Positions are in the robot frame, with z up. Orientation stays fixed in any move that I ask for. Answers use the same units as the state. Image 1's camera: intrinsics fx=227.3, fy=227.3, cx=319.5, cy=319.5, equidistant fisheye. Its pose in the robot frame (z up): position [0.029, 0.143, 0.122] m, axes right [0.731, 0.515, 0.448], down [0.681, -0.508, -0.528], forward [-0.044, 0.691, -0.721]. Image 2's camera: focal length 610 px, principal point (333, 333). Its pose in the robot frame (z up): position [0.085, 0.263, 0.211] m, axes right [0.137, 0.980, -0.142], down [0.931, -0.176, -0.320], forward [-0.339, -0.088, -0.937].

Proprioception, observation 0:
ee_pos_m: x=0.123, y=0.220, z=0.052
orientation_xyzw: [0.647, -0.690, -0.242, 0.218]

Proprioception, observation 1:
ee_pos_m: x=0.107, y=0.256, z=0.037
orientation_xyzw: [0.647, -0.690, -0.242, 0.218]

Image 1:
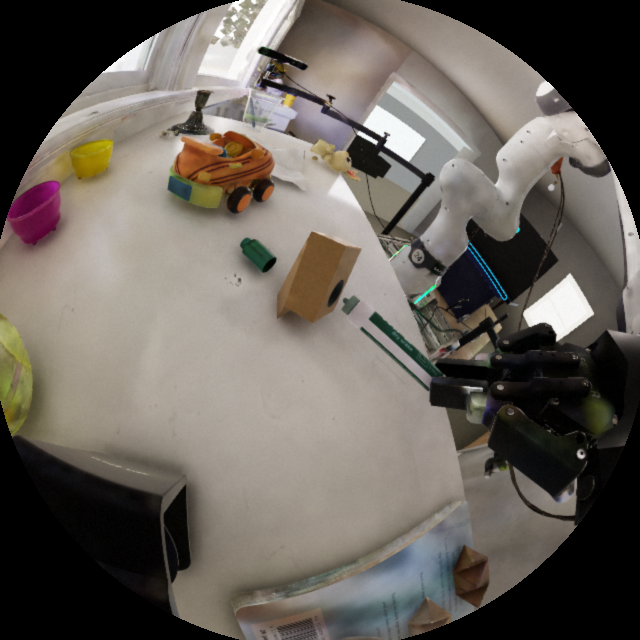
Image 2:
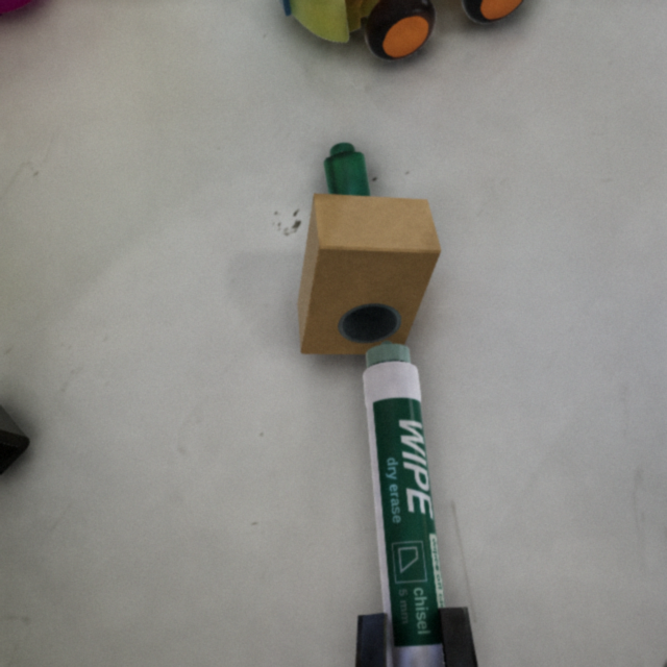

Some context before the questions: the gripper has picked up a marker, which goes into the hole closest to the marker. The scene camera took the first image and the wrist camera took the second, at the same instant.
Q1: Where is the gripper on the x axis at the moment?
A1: 0.107 m
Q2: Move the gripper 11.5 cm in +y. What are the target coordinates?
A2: x=0.107, y=0.371, z=0.037
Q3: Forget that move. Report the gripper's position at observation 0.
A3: x=0.123, y=0.220, z=0.052
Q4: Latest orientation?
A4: [0.647, -0.690, -0.242, 0.218]
